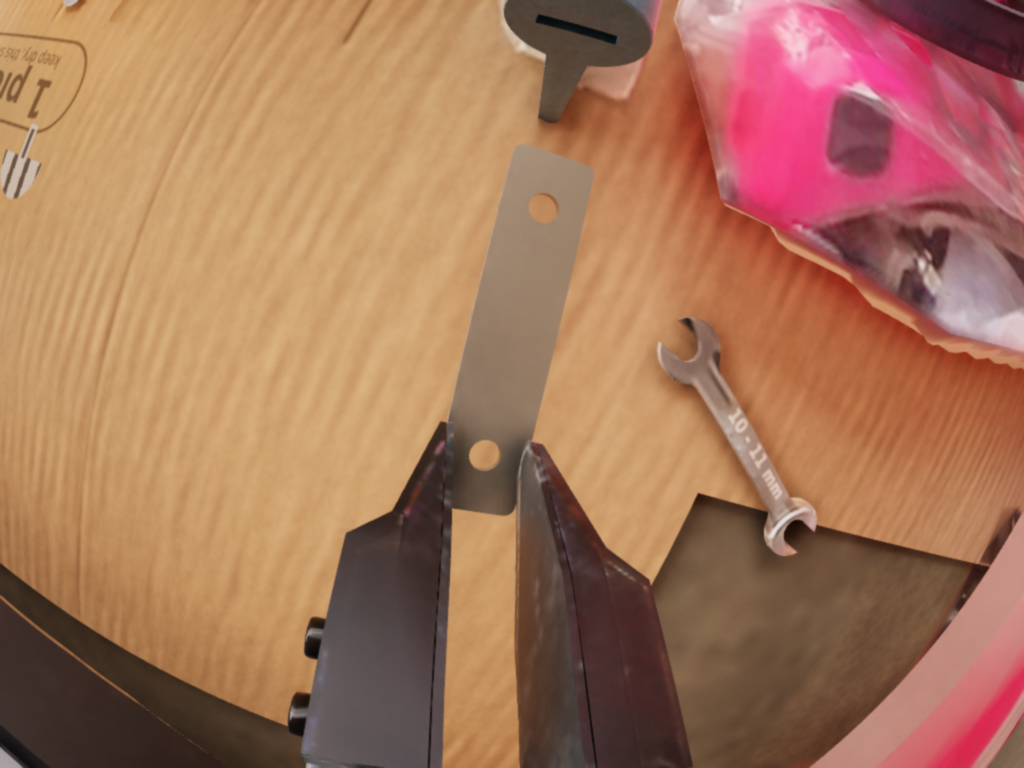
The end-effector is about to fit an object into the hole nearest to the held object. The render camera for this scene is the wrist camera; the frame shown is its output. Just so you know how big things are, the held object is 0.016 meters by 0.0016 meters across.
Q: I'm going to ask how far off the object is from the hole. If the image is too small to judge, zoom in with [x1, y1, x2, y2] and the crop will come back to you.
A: [290, 0, 870, 580]
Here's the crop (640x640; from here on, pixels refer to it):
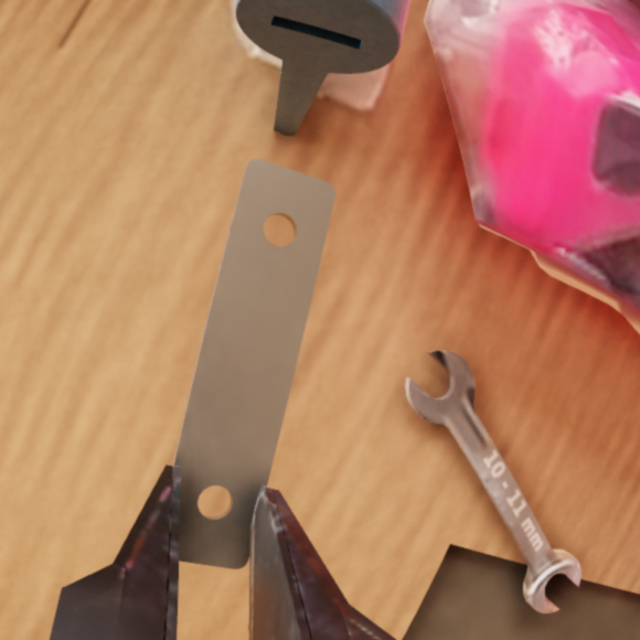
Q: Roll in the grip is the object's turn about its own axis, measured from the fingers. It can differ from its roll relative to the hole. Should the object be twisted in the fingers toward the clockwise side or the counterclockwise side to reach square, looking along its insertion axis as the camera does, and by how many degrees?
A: the counterclockwise side, 4 degrees
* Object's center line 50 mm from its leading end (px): (224, 460)
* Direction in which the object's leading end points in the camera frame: [0.23, -0.97, -0.07]
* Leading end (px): (293, 171)
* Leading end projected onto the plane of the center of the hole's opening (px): (334, 21)
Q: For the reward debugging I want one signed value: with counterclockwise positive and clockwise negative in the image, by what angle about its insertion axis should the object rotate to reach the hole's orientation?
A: 11°
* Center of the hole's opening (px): (316, 31)
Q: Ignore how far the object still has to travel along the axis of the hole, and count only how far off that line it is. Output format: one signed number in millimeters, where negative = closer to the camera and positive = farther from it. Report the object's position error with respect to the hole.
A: -5.2
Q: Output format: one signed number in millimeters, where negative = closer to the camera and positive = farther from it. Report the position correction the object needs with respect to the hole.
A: 5.2
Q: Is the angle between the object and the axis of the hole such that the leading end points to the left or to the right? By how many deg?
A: Left, 1°
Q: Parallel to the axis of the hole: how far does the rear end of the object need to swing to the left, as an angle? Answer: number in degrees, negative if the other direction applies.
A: 1
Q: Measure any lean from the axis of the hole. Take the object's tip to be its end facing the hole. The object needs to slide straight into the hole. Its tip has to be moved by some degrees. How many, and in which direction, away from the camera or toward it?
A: 4 degrees, toward the camera.
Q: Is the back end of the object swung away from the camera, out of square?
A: No
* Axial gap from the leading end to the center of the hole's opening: 0.0329 m
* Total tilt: 4°
